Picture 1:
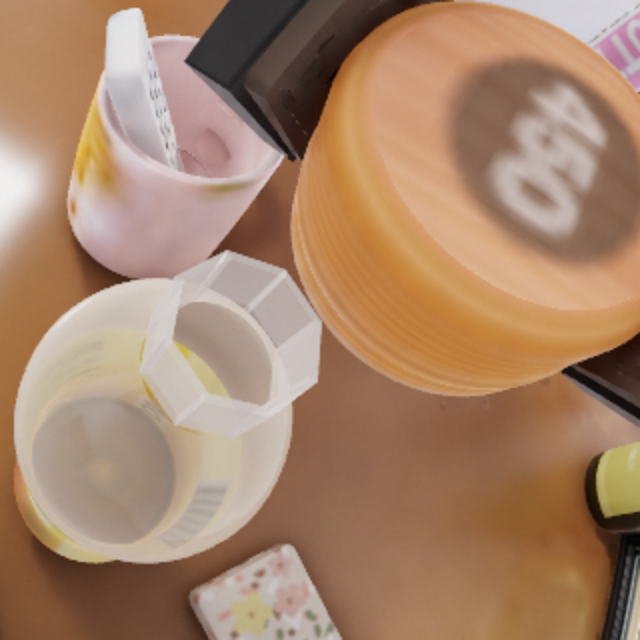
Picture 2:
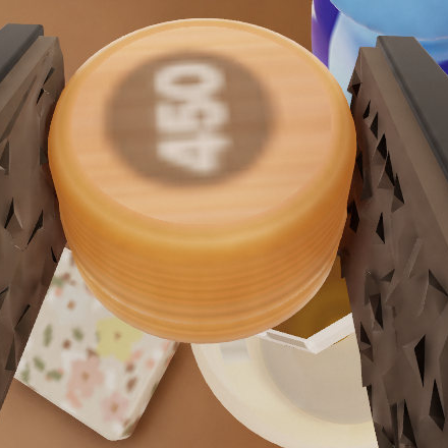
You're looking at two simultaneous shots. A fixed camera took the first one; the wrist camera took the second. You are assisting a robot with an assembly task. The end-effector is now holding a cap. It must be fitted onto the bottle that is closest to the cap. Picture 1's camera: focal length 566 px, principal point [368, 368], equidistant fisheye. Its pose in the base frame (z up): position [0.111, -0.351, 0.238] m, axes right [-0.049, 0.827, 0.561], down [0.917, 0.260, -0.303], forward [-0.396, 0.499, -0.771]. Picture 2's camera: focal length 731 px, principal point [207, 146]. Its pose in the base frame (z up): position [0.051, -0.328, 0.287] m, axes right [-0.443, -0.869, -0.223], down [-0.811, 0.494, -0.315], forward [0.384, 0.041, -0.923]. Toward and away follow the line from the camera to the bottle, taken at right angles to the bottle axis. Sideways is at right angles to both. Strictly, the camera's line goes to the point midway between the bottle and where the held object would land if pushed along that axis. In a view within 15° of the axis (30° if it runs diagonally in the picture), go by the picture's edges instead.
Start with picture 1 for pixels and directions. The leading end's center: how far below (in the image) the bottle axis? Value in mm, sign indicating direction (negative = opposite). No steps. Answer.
6.4
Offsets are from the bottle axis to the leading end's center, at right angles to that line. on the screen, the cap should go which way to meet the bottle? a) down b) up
b
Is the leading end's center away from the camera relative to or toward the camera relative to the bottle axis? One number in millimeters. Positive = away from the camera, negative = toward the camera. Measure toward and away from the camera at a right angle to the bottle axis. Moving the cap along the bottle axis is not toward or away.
1.6
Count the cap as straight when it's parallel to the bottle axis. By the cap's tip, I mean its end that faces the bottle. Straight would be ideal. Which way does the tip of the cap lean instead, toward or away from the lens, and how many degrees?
Away from the lens, 21°
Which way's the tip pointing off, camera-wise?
Away from the camera.
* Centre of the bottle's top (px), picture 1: [247, 330]
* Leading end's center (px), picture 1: [450, 238]
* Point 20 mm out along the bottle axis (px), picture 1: [312, 270]
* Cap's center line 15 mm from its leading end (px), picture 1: [520, 166]
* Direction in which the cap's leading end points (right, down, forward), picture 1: [-0.24, 0.18, 0.96]
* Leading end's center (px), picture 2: [204, 217]
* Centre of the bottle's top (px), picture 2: [295, 265]
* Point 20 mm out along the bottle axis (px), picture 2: [279, 241]
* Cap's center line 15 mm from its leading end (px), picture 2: [202, 138]
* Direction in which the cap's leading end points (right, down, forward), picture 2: [0.01, 0.62, 0.79]
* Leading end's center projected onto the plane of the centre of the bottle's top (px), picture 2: [256, 268]
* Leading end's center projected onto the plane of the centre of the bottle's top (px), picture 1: [281, 357]
